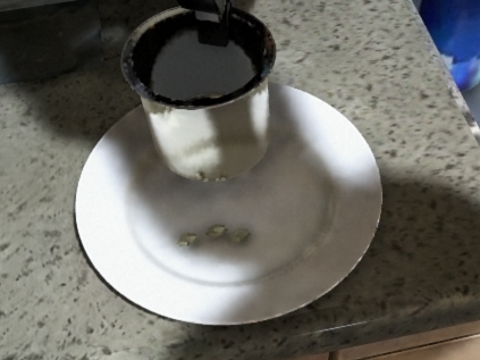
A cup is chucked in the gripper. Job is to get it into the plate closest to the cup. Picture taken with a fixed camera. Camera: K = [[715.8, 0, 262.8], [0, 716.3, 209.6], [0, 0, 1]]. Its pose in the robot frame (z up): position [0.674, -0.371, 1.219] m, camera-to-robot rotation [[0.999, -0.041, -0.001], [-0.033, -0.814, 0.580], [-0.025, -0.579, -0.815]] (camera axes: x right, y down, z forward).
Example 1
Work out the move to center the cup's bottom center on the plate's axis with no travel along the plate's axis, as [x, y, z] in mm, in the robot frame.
[8.0, -32.4, 0.0]

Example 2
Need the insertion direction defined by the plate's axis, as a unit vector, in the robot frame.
[0.00, 0.00, -1.00]

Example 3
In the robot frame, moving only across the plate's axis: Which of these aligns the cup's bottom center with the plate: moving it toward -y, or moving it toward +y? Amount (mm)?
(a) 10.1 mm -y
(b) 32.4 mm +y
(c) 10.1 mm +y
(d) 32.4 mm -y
d

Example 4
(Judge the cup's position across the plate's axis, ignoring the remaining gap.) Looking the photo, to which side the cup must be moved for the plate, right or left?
Right

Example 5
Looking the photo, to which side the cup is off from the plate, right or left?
Left

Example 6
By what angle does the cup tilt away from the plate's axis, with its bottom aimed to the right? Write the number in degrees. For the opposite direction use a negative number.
2

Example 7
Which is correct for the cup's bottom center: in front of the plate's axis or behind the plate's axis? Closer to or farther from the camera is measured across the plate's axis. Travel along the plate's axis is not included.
Behind

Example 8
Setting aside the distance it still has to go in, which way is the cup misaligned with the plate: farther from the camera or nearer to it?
Farther

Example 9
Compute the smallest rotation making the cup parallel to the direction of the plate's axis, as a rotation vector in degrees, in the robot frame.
[0, 2, 0]
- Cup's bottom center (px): (212, 137)
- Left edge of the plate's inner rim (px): (79, 203)
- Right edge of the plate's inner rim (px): (367, 169)
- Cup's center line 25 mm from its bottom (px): (208, 113)
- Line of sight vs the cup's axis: 42°
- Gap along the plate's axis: 17.2 mm
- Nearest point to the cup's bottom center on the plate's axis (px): (223, 171)
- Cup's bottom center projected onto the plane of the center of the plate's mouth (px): (214, 152)
